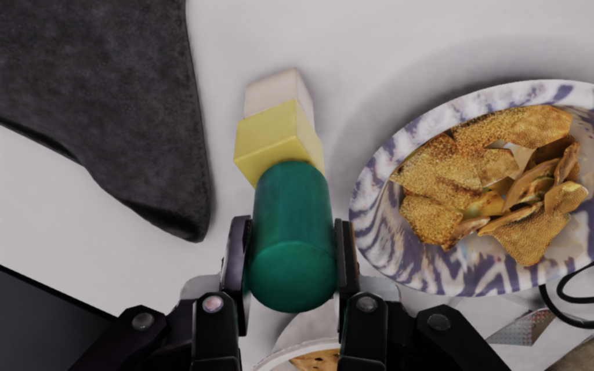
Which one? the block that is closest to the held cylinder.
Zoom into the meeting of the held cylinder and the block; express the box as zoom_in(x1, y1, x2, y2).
zoom_in(140, 51, 460, 371)
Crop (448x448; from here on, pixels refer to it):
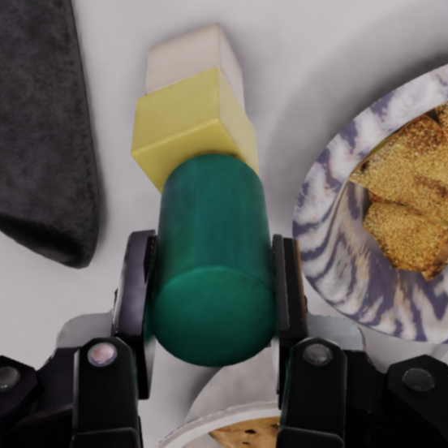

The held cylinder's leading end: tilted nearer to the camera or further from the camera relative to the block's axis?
further

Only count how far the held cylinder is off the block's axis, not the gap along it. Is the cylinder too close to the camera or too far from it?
Too far

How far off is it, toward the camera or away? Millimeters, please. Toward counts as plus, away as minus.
-4 mm

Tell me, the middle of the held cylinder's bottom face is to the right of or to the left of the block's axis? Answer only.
right

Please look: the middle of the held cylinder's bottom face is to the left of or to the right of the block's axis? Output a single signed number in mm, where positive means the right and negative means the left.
+5

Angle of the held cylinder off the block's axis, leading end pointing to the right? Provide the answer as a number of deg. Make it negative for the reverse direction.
0

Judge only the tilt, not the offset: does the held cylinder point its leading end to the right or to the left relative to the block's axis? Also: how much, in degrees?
0°
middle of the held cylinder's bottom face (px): [213, 198]
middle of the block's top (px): [196, 170]
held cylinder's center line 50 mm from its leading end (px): [211, 302]
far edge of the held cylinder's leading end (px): [211, 241]
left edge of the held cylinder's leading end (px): [161, 196]
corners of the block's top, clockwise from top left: [128, 152], [219, 118], [261, 188], [175, 216]
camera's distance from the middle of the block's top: 22.5 cm
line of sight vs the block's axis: 42°
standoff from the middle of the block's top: 7 mm
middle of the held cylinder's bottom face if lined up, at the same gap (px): [195, 187]
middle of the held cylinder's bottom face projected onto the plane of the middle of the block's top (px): [213, 182]
